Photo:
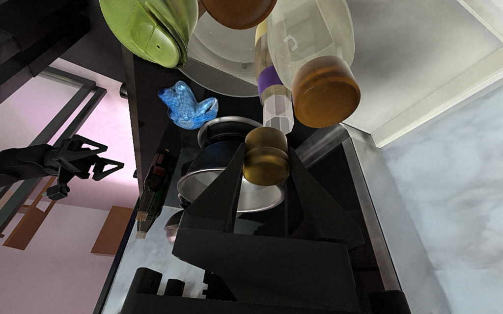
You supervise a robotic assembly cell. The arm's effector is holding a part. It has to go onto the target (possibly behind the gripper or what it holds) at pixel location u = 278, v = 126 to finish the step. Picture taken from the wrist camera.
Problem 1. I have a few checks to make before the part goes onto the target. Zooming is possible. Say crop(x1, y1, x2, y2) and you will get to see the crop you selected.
crop(210, 80, 340, 210)
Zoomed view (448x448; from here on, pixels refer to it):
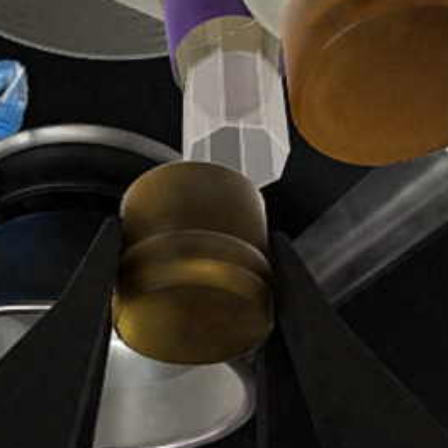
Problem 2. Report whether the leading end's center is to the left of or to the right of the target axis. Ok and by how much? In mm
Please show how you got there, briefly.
Leading end at (192, 211), target at (235, 160)
Gap along the axis ≈ 22.2 mm
Pushed straight on, it lands at (191, 144)
Its miss has a component of 42.8 px to the left
Scale that way ≈ 3.86 px/mm
Offset = 42.8 / 3.86 = 11.1 mm
=> left, 11.1 mm
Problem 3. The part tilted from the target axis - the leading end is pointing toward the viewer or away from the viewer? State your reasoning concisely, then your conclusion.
Leading end at (192, 211)
30 mm back along its center line: (191, 316)
If it were straight, that would be at (192, 320)
The difference has a component of 4.0 px toward the viewer
At about 2.36 px/mm, that's 4.0 / 2.36 = 1.7 mm
Its tail end leans asin(1.7 / 30) = 3° that way, so its leading end points away from the viewer
=> away
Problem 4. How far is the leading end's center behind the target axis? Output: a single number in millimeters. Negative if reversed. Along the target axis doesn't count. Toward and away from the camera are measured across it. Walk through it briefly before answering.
Leading end at (192, 211), target at (235, 160)
Gap along the axis ≈ 22.2 mm
Pushed straight on, it lands at (191, 144)
Its miss has a component of 18.6 px toward the viewer
Scale that way ≈ 2.7 px/mm
Offset = 18.6 / 2.7 = 6.9 mm
=> -6.9
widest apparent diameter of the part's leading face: 143 px
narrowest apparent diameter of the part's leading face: 96 px
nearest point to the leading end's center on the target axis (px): (238, 227)
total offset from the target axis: 13.0 mm
